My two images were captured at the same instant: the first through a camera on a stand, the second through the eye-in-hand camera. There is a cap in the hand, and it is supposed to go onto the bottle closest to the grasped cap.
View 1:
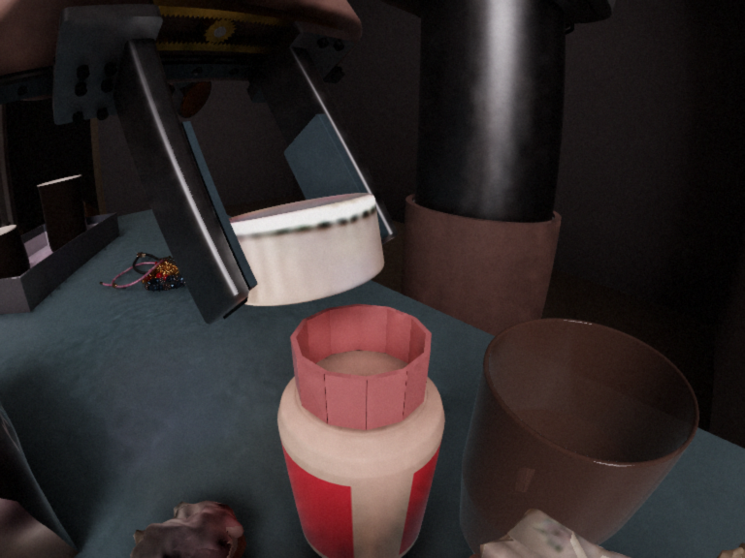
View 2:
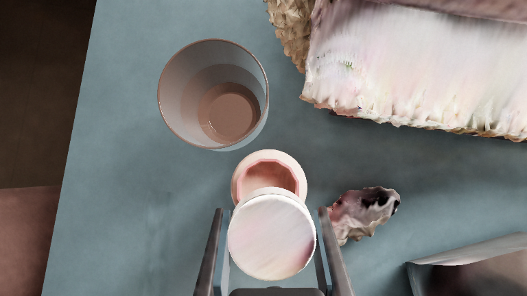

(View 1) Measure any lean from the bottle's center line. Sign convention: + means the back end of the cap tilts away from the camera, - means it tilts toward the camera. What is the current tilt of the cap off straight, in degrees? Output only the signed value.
+6.8
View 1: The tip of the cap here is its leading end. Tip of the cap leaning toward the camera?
Yes
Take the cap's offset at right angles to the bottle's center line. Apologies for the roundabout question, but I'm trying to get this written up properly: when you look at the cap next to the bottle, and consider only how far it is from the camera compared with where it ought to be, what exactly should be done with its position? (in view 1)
Move it closer to the camera
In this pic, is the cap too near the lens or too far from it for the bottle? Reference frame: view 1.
Too far
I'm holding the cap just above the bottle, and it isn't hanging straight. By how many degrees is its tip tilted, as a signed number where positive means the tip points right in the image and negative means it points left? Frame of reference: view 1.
9.1°
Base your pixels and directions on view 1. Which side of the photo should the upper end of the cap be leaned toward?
The right.
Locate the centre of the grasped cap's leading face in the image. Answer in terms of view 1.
[307, 277]
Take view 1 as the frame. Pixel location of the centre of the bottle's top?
[361, 335]
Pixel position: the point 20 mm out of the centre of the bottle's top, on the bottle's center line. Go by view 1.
[362, 259]
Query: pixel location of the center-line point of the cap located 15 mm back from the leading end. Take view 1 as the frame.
[296, 221]
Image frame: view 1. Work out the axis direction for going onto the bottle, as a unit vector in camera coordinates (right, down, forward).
[-0.02, 0.92, 0.38]
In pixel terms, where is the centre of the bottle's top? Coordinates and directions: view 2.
[268, 189]
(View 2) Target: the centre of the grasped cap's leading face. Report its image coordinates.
[271, 225]
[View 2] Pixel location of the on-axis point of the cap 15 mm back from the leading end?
[271, 236]
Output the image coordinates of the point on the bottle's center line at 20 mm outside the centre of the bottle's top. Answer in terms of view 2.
[267, 192]
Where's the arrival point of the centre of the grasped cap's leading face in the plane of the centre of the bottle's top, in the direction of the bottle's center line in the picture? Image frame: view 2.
[271, 221]
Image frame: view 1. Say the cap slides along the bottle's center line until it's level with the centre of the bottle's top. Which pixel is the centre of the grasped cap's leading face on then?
[309, 315]
